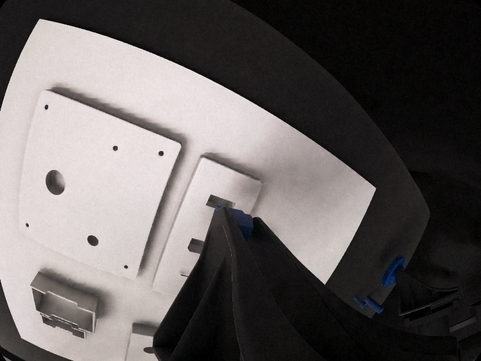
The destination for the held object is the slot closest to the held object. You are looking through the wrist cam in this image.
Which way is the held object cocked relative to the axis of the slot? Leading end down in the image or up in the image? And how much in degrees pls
Up, 2°

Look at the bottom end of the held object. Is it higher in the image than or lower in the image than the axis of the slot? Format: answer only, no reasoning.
Higher

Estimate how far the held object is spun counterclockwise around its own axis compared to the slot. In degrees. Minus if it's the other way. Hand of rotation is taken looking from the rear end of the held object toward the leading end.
5

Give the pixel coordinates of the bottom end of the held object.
(227, 212)

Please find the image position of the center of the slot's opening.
(221, 204)

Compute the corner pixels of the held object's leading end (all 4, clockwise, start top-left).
(216, 204), (242, 210), (238, 219), (213, 213)

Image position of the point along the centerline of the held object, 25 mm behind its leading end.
(241, 232)

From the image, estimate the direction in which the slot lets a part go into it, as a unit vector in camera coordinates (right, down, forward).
[-0.34, -0.25, 0.91]

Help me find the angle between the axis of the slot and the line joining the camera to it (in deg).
26°

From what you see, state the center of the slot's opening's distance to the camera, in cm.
14.3 cm

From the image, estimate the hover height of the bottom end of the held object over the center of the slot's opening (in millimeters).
18.1 mm

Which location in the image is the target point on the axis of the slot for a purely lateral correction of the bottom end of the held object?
(228, 214)

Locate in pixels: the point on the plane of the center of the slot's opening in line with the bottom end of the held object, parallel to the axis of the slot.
(220, 202)

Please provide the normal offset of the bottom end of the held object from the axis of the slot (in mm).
1.7 mm
